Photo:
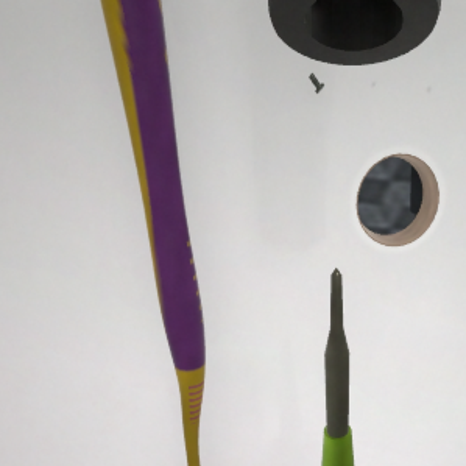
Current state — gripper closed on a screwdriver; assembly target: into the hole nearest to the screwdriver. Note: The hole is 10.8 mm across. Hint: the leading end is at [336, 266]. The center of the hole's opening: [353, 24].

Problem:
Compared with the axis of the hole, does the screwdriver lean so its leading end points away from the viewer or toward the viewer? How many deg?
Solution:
10° toward
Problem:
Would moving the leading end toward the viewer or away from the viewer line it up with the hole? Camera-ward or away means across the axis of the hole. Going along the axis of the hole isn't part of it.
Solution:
away
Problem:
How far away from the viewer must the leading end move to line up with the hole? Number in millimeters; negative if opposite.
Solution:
+4.6
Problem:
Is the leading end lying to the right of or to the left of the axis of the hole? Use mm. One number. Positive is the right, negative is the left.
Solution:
-2.0
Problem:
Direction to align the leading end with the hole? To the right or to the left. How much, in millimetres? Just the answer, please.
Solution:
2.0 mm right
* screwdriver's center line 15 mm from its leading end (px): [337, 371]
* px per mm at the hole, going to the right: 9.1
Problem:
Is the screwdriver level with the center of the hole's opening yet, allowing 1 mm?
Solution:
no
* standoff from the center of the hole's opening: 25.2 mm
